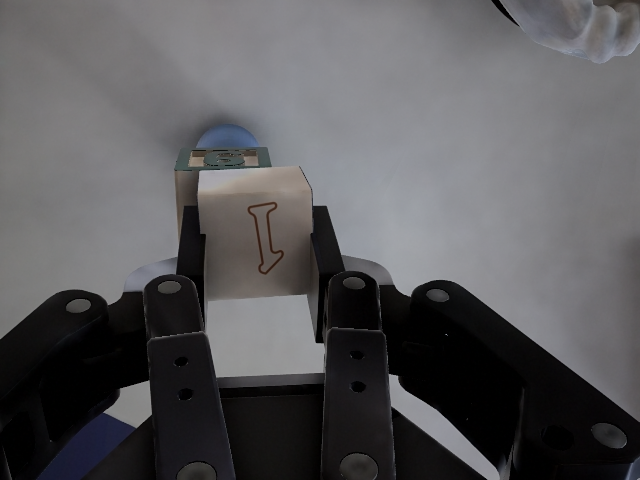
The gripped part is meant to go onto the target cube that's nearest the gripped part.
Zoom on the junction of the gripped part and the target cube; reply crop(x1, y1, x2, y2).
crop(90, 70, 360, 340)
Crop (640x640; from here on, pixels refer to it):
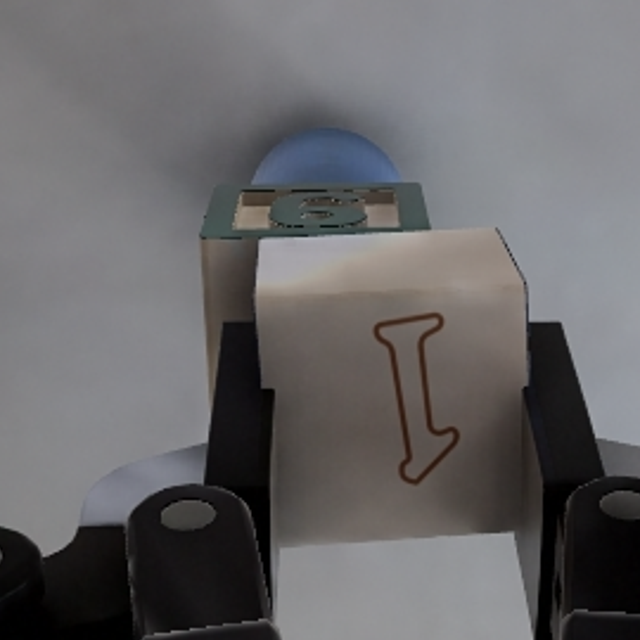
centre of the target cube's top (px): [319, 347]
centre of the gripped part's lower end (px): [384, 344]
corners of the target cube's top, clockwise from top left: [197, 235], [432, 232], [434, 451], [210, 458]
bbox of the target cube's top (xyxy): [197, 232, 434, 458]
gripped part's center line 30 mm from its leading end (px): [393, 420]
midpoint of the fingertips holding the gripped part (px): [395, 389]
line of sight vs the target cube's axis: 18°
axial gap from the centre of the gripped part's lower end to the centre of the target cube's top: 2.0 mm
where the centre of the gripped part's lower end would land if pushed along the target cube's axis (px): [384, 339]
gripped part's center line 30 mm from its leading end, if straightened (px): [391, 424]
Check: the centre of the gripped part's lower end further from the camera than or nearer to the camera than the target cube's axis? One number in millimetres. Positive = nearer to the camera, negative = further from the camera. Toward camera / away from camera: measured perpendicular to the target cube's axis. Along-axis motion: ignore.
+1.0
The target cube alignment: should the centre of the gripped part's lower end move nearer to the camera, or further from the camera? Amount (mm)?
further, 1.0 mm
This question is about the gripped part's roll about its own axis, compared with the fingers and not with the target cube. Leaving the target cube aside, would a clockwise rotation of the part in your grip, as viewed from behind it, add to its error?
No
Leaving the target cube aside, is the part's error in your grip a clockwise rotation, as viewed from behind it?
No
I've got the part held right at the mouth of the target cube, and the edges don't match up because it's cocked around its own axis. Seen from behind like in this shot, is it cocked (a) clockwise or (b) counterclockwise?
b
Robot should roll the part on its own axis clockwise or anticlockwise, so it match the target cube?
clockwise
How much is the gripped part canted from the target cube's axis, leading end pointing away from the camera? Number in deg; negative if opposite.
+1
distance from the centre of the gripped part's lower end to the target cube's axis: 8.5 mm
